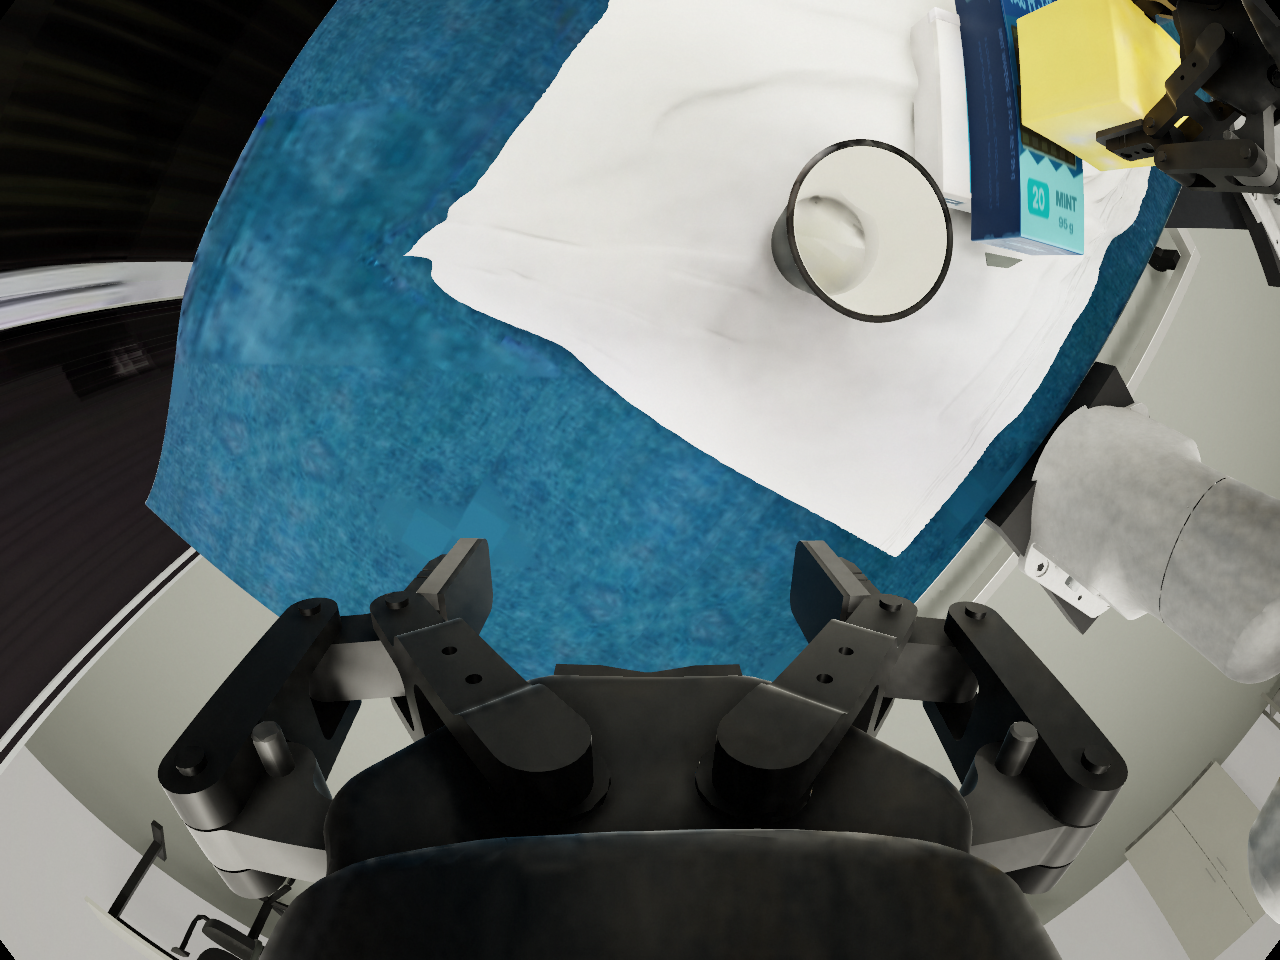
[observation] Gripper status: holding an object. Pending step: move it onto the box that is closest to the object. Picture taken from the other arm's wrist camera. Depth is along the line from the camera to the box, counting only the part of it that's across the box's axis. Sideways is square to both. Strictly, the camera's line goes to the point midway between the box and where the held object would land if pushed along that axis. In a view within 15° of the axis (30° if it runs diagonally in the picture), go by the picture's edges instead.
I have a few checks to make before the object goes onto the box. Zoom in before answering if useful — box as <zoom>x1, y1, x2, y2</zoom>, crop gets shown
<zoom>840, 0, 1280, 440</zoom>
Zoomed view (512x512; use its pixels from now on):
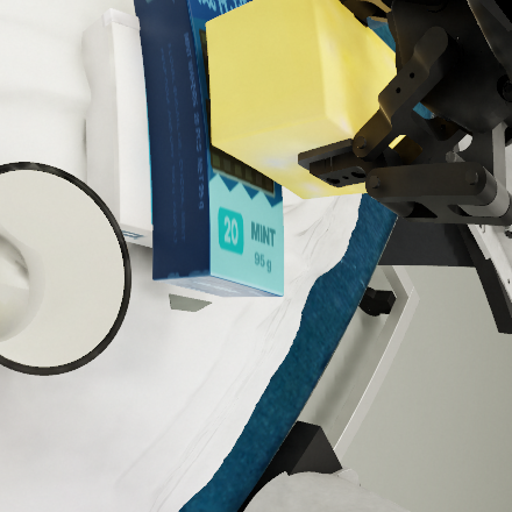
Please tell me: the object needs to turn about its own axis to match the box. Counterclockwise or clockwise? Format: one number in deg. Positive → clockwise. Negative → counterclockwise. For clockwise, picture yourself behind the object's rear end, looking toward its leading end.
-6
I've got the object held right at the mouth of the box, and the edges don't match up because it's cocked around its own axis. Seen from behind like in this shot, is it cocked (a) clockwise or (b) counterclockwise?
a
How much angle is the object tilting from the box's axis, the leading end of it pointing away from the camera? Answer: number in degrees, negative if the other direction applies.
-4
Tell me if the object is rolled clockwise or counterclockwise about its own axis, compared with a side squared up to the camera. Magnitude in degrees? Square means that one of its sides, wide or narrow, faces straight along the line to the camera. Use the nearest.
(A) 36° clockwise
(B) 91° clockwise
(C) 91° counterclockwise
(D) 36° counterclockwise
A
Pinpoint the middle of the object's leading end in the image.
[258, 111]
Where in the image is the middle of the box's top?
[241, 109]
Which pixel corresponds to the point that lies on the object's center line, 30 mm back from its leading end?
[302, 98]
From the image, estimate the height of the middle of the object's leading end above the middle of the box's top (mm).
11 mm
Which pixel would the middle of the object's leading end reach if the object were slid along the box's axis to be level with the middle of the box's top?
[245, 115]
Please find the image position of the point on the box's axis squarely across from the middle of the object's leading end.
[254, 104]
